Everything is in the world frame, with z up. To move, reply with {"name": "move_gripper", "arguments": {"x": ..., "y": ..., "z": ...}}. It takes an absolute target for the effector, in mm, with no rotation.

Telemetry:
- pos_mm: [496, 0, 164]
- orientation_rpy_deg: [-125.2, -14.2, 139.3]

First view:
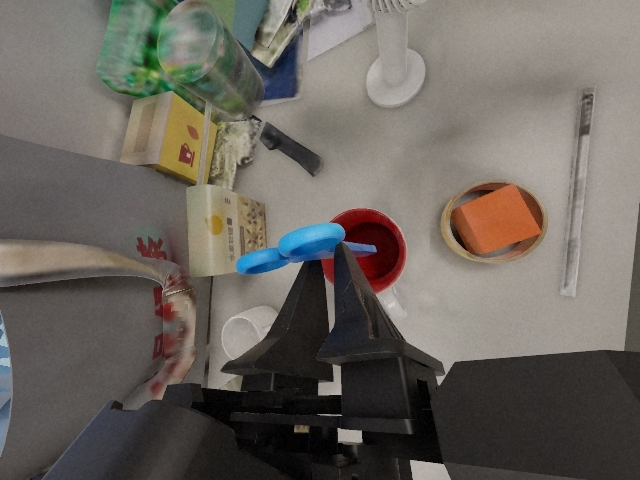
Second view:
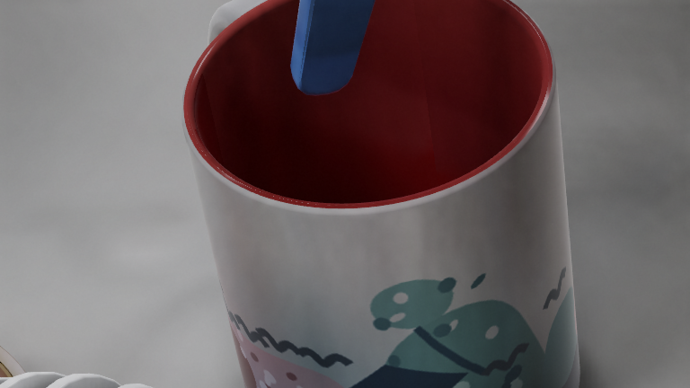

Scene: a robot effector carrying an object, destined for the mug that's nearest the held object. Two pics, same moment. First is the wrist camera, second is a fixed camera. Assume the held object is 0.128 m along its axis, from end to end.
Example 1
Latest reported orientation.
[-125.2, -14.2, 139.3]

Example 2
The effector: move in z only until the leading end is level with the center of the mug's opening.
{"name": "move_gripper", "arguments": {"x": 496, "y": 0, "z": 163}}
